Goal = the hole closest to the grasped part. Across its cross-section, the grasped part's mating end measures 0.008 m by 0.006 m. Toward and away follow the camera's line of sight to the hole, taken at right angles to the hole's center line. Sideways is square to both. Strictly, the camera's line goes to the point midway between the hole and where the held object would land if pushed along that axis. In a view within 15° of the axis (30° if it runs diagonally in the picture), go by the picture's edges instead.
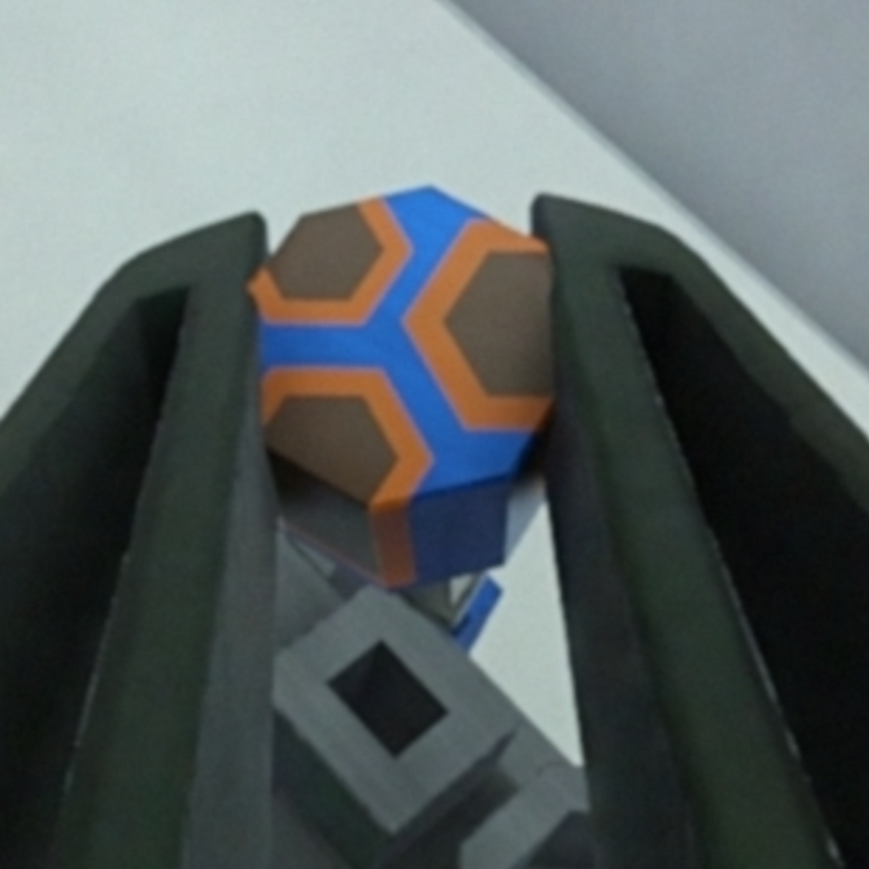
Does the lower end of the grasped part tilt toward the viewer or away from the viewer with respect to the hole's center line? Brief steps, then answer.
Lower end at (426, 571)
30 mm back along its center line: (410, 427)
If it were straight, that would be at (540, 319)
The difference has a component of 131.7 px toward the viewer
At about 13.76 px/mm, that's 131.7 / 13.76 = 9.6 mm
Its top leans asin(9.6 / 30) = 19° that way, so its lower end points away from the viewer
=> away

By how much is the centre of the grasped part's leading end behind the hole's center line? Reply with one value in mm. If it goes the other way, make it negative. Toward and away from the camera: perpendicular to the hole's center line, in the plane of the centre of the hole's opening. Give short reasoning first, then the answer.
Lower end at (426, 571), hole at (387, 697)
Gap along the axis ≈ 22.1 mm
Pushed straight in, it lands at (368, 698)
Its miss has a component of 9.3 px toward the viewer
Scale that way ≈ 10.85 px/mm
Offset = 9.3 / 10.85 = 0.9 mm
=> -0.9

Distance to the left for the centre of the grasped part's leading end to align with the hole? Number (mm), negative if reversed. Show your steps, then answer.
Lower end at (426, 571), hole at (387, 697)
Gap along the axis ≈ 22.1 mm
Pushed straight in, it lands at (368, 698)
Its miss has a component of 17.4 px to the left
Scale that way ≈ 11.94 px/mm
Offset = 17.4 / 11.94 = 1.5 mm
=> -1.5

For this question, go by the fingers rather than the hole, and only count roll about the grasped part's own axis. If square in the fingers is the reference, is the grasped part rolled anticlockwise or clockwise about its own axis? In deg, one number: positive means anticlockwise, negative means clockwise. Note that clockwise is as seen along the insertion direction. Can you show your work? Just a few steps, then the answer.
Across its lower end, its midline runs from (379, 543) to (473, 599)
Square in the fingers, that would run from (371, 574) to (481, 567)
So it's rolled about 35° clockwise
=> -35

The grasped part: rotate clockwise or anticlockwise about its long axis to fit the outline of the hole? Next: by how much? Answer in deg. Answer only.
clockwise, 15°

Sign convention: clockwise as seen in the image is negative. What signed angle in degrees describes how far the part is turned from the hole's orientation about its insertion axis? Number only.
15

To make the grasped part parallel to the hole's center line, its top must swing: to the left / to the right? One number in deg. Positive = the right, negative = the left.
7

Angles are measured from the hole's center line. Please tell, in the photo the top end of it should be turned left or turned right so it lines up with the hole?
right

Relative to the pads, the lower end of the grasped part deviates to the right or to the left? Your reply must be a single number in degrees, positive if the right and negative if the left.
2
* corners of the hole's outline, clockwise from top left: (323, 683), (381, 637), (451, 712), (394, 760)
